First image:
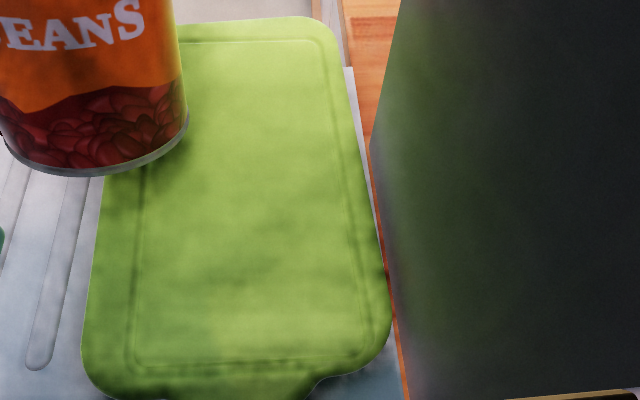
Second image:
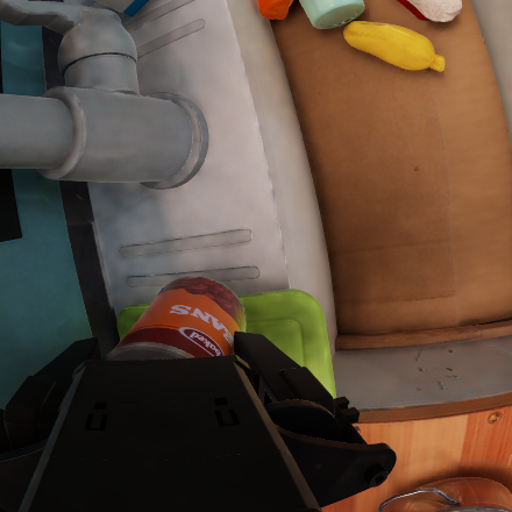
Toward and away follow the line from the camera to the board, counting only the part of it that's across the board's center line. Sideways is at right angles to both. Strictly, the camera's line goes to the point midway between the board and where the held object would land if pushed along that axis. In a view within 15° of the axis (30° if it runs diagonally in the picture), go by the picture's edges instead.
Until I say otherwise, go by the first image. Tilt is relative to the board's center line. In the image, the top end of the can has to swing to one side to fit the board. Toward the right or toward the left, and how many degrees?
Toward the left, 12°

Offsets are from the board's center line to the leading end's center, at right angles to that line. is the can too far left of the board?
yes

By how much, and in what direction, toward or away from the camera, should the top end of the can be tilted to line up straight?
11° toward the camera

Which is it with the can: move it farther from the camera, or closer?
Move it closer to the camera, 23.3 mm.

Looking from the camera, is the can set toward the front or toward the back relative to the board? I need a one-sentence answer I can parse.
It is set toward the back.
